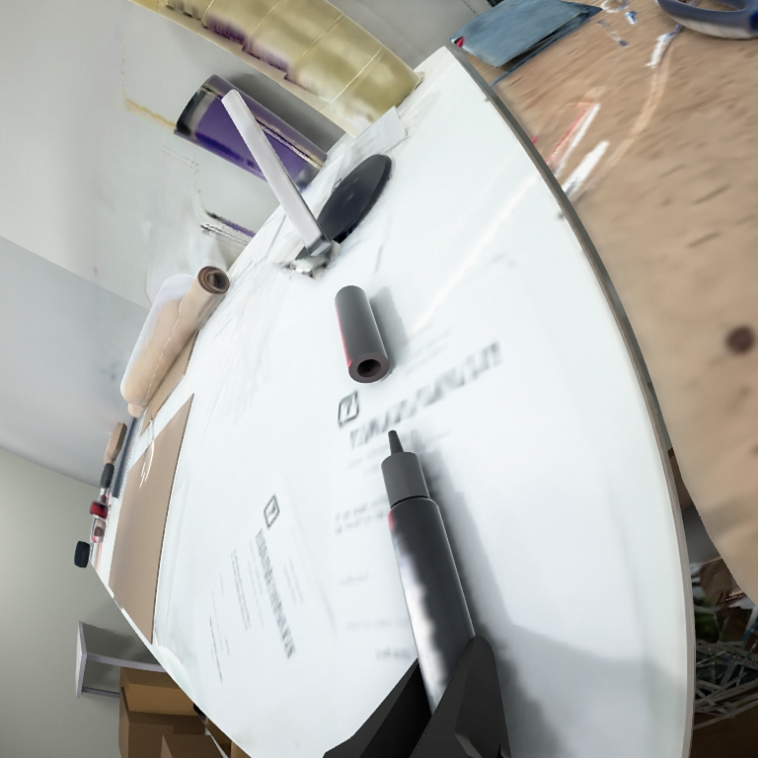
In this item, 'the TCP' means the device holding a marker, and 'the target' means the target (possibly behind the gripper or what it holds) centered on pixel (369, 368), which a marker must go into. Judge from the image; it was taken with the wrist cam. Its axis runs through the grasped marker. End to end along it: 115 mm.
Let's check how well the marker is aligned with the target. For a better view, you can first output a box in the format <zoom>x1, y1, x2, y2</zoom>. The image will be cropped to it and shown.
<zoom>280, 310, 490, 520</zoom>
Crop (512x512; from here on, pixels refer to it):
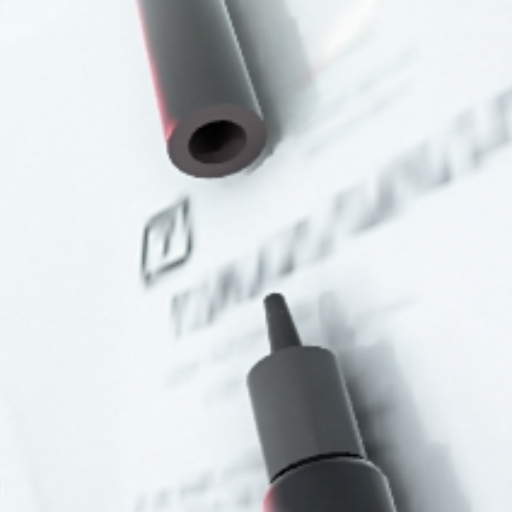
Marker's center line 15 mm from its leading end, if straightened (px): [300, 393]
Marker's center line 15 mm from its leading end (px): [297, 391]
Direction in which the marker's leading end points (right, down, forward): [-0.17, -0.67, 0.72]
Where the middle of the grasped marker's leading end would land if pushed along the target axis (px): [230, 148]

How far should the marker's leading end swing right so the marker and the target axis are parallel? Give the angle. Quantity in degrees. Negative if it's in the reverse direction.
-1
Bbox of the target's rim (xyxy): [187, 120, 246, 164]
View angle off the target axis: 45°
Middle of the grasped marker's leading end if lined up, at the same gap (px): [258, 292]
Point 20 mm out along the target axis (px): [244, 242]

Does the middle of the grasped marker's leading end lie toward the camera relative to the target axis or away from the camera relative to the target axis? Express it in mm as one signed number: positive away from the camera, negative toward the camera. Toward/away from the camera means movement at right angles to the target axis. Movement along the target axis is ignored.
2.0
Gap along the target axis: 28.8 mm
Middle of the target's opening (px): [217, 142]
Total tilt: 3°
